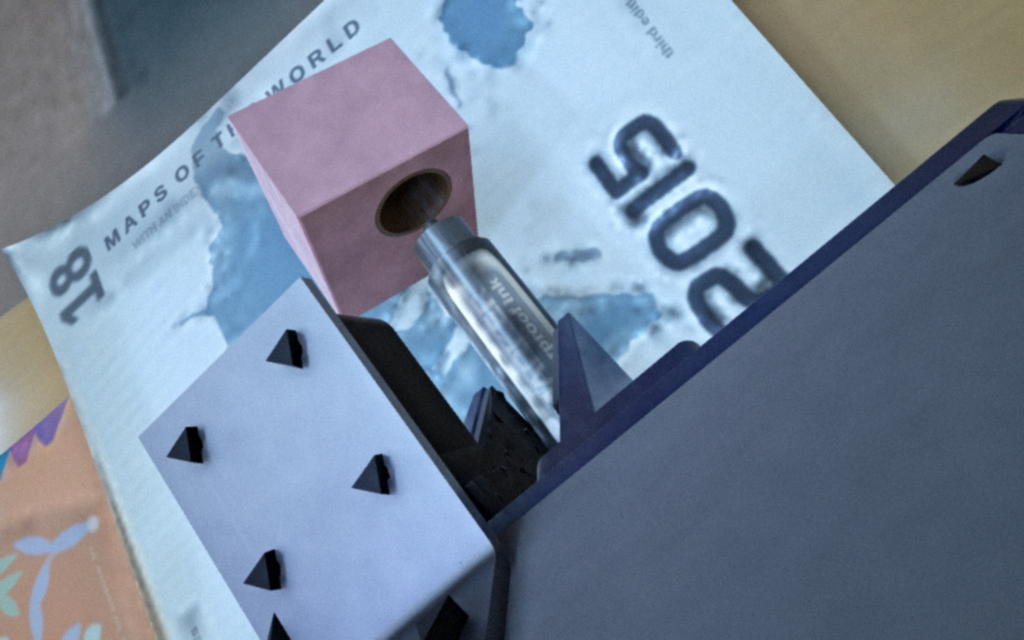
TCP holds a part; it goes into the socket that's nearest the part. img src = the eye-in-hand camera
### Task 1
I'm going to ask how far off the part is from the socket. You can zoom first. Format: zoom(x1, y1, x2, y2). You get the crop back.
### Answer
zoom(330, 150, 620, 440)
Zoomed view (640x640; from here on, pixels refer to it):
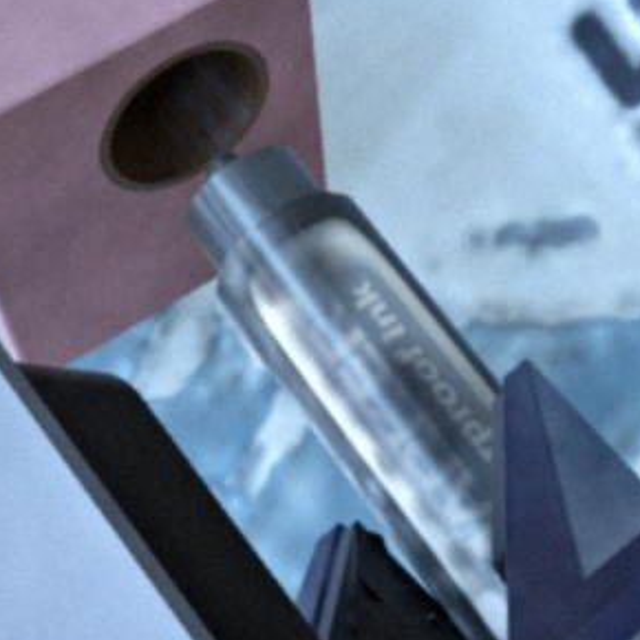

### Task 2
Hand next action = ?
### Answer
Swing the part's tail end 5° to the near side, pivoting on its leading end. Then slide it straight in.

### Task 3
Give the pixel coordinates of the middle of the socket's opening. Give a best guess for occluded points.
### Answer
(186, 118)

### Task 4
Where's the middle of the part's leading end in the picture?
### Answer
(215, 157)

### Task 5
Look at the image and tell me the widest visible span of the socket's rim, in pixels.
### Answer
173 px

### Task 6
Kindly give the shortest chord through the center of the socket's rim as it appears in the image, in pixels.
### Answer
99 px

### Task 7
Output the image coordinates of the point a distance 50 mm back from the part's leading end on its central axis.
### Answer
(454, 469)

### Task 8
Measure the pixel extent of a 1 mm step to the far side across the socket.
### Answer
4.6

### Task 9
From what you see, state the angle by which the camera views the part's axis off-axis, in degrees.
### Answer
62°

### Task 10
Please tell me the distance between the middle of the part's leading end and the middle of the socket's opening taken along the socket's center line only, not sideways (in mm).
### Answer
7.0 mm

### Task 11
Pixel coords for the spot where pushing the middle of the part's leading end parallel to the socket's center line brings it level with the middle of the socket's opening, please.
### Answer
(185, 119)

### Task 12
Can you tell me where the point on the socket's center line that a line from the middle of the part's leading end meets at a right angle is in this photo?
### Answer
(215, 155)

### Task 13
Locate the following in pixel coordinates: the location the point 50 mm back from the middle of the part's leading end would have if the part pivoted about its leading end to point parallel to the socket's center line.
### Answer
(452, 456)
